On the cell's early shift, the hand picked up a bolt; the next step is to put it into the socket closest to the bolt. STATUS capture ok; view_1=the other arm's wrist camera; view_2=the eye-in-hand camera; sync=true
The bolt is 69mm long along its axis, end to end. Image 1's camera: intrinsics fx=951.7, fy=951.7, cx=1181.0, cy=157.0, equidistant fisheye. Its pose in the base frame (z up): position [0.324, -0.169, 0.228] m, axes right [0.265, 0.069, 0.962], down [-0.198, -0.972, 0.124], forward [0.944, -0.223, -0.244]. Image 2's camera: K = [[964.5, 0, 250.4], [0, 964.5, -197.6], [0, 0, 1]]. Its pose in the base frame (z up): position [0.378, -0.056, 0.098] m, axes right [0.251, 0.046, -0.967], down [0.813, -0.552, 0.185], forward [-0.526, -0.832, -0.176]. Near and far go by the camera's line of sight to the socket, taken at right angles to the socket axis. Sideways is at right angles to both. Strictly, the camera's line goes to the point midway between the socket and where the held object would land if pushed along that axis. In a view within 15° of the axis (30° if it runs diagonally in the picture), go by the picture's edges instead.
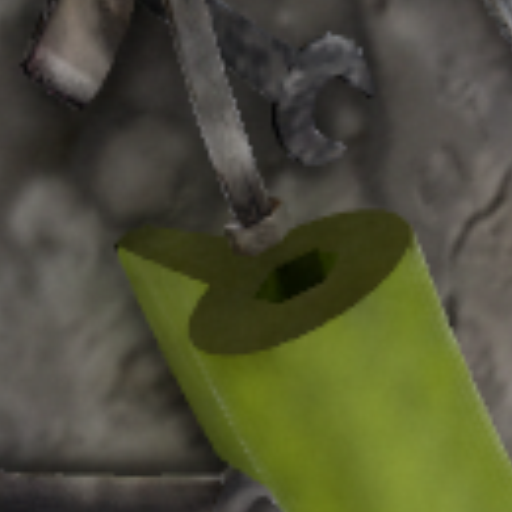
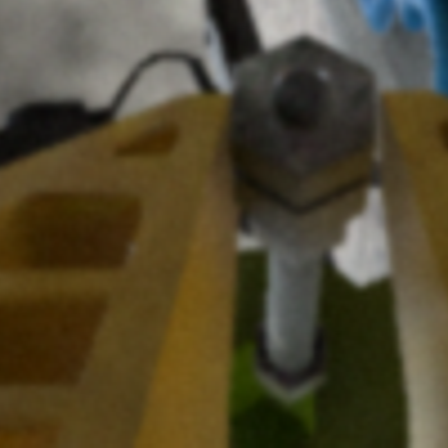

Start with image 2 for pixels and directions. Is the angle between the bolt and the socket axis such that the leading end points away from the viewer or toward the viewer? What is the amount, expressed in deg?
toward, 1 degree
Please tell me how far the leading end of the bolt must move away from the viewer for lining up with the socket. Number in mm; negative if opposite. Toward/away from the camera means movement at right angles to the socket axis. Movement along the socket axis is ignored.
-3.0
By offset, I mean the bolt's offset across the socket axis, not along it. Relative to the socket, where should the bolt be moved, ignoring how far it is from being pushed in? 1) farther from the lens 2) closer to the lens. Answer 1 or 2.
2
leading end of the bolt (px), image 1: (263, 238)
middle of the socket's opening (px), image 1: (296, 275)
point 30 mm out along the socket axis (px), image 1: (228, 78)
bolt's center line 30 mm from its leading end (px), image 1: (194, 39)
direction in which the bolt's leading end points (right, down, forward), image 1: [0.01, 0.89, 0.45]
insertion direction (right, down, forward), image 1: [-0.01, 0.90, 0.43]
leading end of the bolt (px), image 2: (290, 357)
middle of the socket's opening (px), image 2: (265, 394)
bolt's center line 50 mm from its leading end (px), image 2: (298, 188)
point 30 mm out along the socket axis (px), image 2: (265, 319)
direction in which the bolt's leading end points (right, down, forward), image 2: [0.01, 0.74, 0.68]
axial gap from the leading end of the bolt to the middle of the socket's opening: 6.1 mm
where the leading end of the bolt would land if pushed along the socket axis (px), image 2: (289, 371)
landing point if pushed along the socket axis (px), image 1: (278, 275)
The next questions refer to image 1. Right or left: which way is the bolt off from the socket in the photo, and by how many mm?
Left, 2.9 mm
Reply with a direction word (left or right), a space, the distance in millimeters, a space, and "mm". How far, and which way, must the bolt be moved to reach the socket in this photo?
right 2.9 mm
